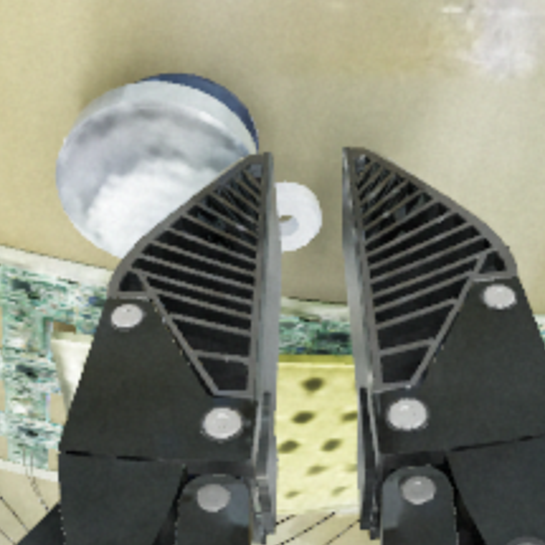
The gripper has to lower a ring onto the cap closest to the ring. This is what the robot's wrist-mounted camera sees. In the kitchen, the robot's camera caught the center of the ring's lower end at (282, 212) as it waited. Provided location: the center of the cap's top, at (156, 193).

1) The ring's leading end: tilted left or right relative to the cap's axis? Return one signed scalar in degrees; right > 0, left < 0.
-3
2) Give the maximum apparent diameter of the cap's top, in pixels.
207 px
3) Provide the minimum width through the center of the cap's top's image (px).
164 px
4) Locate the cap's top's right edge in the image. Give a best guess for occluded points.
(260, 197)
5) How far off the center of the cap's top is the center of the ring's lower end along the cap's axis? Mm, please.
5 mm
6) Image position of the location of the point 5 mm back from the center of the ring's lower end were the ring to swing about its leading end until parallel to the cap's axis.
(283, 226)
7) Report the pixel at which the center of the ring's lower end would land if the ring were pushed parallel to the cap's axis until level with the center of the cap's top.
(280, 199)
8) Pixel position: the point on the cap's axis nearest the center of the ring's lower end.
(153, 205)
